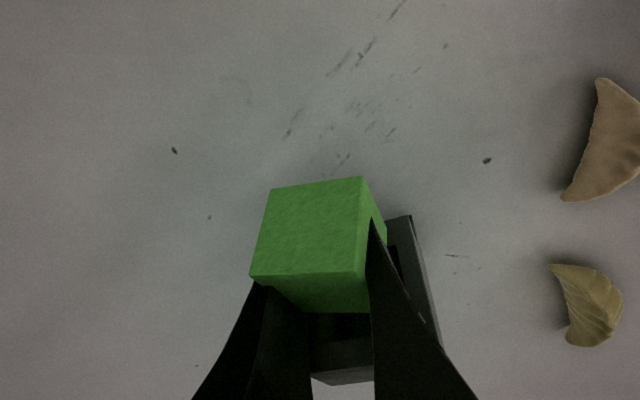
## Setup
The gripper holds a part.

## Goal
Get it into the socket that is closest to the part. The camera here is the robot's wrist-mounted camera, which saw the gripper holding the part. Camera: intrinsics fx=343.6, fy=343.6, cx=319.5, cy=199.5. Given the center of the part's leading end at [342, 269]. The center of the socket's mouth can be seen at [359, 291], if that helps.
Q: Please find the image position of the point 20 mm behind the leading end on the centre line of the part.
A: [323, 244]
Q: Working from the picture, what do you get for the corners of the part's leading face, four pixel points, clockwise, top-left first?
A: [308, 235], [387, 228], [386, 313], [295, 312]
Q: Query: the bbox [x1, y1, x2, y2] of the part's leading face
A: [295, 228, 387, 313]
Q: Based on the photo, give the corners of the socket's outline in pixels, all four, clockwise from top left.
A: [316, 262], [396, 244], [413, 328], [320, 343]
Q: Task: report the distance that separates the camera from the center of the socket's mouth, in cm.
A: 14.0 cm
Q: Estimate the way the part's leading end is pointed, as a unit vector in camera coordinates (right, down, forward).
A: [0.37, 0.57, 0.74]
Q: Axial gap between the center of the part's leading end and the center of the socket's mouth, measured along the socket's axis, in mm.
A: 11 mm
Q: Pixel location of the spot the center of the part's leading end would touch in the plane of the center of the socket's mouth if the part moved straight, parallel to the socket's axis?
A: [351, 280]
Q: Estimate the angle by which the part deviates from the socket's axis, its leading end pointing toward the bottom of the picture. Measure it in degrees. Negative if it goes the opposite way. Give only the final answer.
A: +1
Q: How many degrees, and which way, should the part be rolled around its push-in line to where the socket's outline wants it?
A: 10° counterclockwise.
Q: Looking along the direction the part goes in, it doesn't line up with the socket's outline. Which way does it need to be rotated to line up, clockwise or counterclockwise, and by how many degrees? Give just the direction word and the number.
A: counterclockwise 10
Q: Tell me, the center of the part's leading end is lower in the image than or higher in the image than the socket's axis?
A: Higher
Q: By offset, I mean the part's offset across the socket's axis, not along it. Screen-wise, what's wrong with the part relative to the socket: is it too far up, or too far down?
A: It's too far up on the screen.
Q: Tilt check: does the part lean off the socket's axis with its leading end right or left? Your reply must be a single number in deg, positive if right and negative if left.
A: 0
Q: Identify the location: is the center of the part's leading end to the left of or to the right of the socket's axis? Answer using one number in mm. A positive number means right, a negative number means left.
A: -3
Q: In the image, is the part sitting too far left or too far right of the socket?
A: Left
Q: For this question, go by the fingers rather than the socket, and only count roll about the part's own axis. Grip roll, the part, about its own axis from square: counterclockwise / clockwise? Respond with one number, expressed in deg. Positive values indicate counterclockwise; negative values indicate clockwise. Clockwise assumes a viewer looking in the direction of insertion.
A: -10
